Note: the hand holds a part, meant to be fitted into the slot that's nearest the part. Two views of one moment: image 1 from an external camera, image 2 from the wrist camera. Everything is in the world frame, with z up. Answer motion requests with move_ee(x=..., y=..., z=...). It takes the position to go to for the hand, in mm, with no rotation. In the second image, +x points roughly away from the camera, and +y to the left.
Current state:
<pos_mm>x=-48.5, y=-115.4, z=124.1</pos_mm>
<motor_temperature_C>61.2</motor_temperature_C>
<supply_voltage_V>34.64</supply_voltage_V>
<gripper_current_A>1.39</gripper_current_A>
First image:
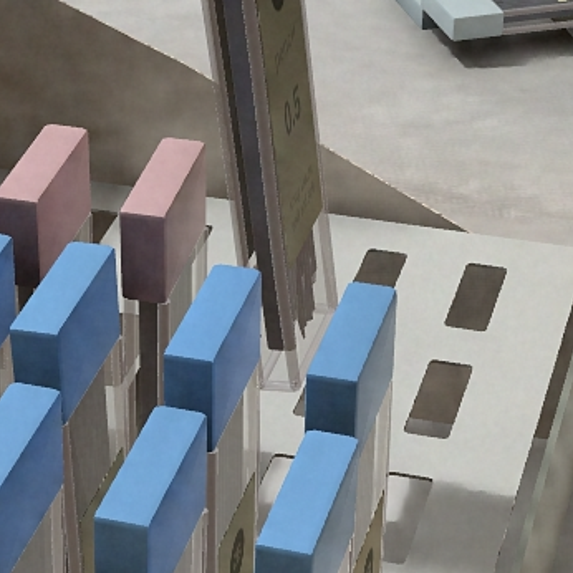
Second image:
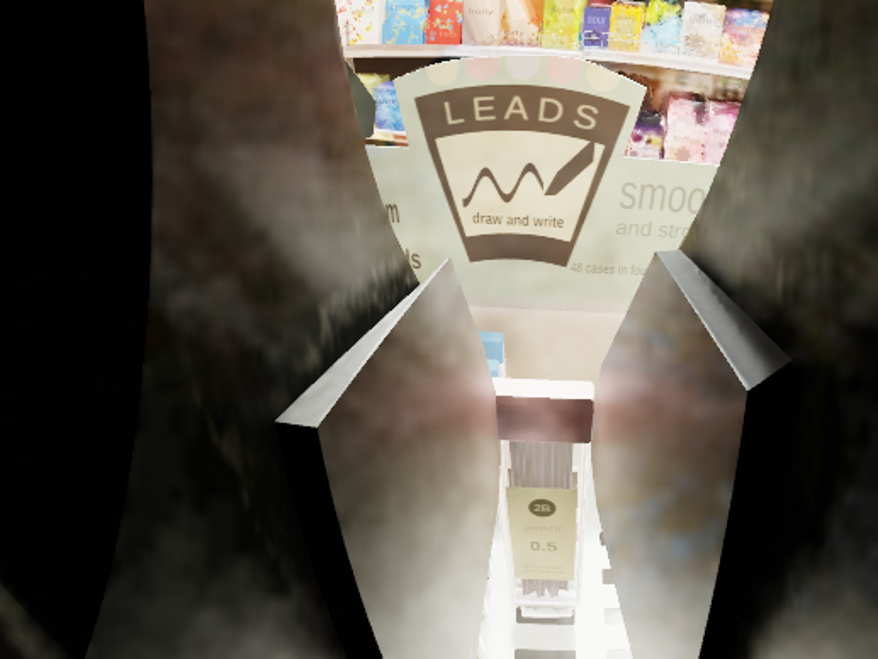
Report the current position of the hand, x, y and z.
x=-48.5, y=-115.4, z=124.1

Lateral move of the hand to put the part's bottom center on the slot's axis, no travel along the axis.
move_ee(x=-46.8, y=-115.1, z=124.1)
